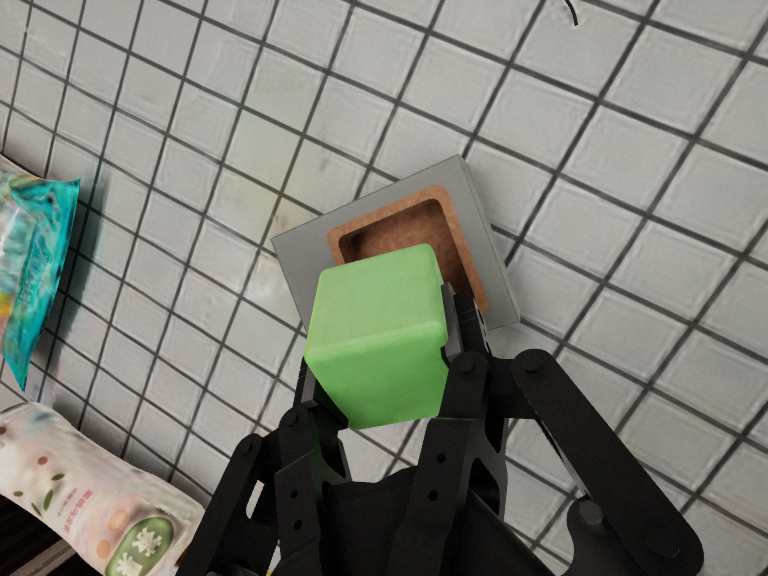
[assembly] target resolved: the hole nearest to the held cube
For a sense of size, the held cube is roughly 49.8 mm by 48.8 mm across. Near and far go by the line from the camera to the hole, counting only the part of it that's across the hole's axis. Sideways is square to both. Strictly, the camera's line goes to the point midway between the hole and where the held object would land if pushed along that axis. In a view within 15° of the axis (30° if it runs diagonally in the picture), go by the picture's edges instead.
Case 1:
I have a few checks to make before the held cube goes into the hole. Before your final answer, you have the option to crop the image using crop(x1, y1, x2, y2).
crop(230, 140, 590, 500)
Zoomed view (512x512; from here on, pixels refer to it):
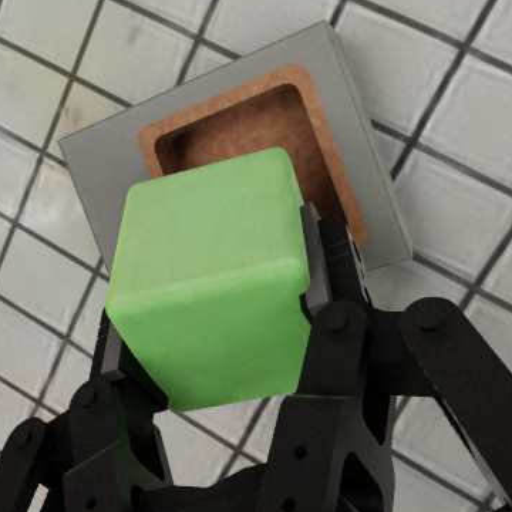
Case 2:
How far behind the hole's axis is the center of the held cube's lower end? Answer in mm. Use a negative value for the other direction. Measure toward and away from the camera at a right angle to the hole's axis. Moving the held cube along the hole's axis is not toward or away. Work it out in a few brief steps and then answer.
Leading end at (228, 221), hole at (247, 185)
Gap along the axis ≈ 17.8 mm
Pushed straight in, it lands at (242, 213)
Its miss has a component of 16.4 px away from the viewer
Scale that way ≈ 2.78 px/mm
Offset = 16.4 / 2.78 = 5.9 mm
=> 5.9
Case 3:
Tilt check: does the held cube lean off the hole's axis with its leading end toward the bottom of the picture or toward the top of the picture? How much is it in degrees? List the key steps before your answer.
Leading end at (228, 221)
50 mm back along its center line: (228, 349)
If it were straight, that would be at (168, 255)
The difference has a component of 115.0 px toward the bottom of the picture
At about 4.06 px/mm, that's 115.0 / 4.06 = 28.3 mm
Its back end leans asin(28.3 / 50) = 34° that way, so its leading end points toward the top of the picture
=> Up, 34°
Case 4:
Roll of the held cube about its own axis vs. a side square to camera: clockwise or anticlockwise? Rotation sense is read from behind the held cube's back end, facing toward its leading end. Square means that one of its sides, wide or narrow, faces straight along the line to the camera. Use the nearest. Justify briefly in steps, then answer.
Across its leading end, its midline runs from (157, 238) to (302, 203)
Square to the camera, that would run from (152, 221) to (304, 221)
So it's rolled about 17° anticlockwise
=> Anticlockwise
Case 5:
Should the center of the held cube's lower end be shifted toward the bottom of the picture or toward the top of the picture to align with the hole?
Up
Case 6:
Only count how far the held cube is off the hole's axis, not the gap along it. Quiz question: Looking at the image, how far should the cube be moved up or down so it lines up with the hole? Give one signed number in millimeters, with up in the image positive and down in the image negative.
+7.8 mm
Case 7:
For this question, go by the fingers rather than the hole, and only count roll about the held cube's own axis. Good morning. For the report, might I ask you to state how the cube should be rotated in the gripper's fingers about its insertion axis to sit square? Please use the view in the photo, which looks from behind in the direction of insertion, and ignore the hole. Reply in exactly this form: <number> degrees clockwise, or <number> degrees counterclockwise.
9 degrees counterclockwise
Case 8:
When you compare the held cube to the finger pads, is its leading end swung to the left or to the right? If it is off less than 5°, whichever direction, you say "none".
none
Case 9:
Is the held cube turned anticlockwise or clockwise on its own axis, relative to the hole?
Clockwise
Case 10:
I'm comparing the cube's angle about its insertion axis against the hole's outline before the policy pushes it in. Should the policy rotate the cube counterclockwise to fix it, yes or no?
Yes.
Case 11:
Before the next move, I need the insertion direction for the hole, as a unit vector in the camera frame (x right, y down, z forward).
[0.30, -0.15, 0.94]
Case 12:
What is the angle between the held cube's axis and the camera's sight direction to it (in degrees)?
40°
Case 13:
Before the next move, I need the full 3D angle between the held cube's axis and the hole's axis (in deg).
35°
